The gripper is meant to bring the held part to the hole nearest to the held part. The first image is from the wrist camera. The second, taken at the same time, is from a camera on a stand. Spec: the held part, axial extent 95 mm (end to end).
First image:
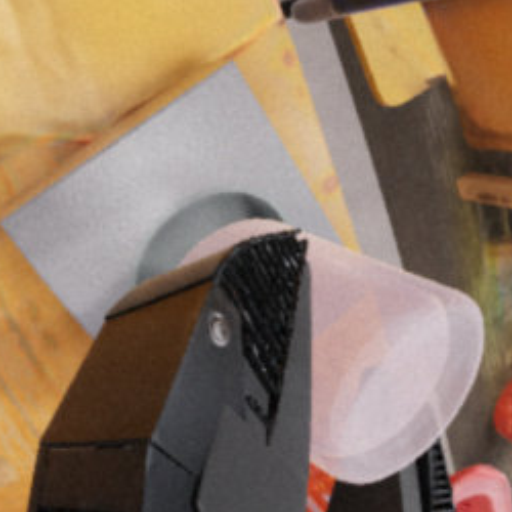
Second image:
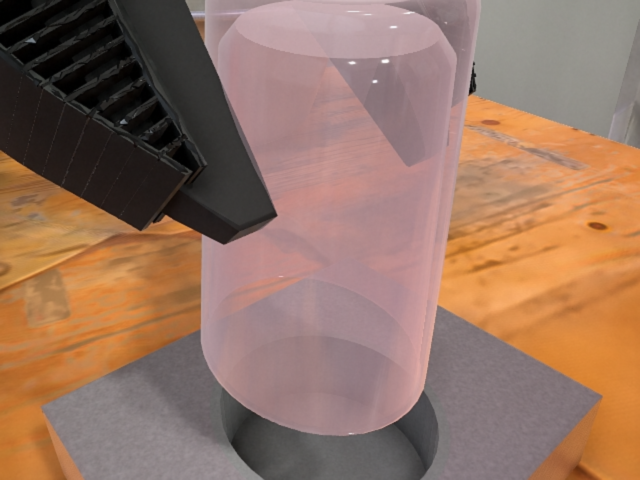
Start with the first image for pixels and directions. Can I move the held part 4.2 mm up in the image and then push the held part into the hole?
No. Swing the held part's rear end 3.7° left and 2.8° down in the image, pivoting on its leading end. Then make that move, and guide it straight in.
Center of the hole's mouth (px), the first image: (215, 267)
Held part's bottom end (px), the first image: (239, 297)
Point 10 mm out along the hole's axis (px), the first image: (225, 275)
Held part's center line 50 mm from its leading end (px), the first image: (317, 342)
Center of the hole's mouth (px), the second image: (326, 406)
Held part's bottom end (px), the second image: (311, 344)
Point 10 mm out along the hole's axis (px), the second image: (326, 381)
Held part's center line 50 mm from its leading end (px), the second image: (322, 181)
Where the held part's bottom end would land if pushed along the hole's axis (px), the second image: (312, 407)
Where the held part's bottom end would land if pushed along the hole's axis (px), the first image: (215, 277)
